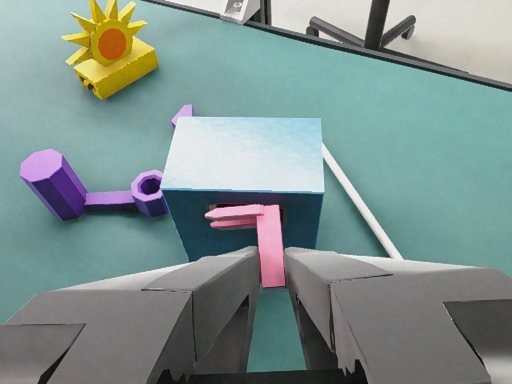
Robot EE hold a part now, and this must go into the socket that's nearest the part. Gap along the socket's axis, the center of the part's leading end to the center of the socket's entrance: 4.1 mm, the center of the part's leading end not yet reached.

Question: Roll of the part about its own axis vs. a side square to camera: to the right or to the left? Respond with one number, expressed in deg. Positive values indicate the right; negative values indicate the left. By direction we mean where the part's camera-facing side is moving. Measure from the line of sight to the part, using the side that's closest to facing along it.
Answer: -5
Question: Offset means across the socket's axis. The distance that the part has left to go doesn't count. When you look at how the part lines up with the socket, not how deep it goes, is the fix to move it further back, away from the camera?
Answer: Yes
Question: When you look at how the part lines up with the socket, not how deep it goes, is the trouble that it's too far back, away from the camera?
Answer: No
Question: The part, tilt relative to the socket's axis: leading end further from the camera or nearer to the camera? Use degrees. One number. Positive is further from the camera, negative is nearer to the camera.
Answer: -12
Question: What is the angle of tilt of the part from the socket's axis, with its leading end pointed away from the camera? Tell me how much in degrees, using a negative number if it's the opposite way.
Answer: -12
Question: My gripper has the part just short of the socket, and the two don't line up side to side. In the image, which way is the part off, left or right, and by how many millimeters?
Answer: Left, 1 mm
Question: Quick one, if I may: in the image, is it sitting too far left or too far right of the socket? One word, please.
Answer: left
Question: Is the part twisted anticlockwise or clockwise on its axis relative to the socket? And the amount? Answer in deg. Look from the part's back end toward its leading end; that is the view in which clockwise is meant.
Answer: anticlockwise, 2°
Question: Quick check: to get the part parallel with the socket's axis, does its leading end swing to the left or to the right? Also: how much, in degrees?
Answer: right, 8°
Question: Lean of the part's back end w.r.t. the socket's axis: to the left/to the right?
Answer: right
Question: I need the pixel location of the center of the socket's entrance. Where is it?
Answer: (247, 216)
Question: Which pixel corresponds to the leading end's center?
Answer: (243, 213)
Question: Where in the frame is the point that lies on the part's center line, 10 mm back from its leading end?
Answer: (245, 240)
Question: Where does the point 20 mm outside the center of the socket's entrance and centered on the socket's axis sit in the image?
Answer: (242, 265)
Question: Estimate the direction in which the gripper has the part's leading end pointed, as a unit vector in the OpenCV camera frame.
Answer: [-0.06, -0.91, 0.41]
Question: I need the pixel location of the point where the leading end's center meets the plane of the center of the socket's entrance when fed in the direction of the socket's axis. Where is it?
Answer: (244, 203)
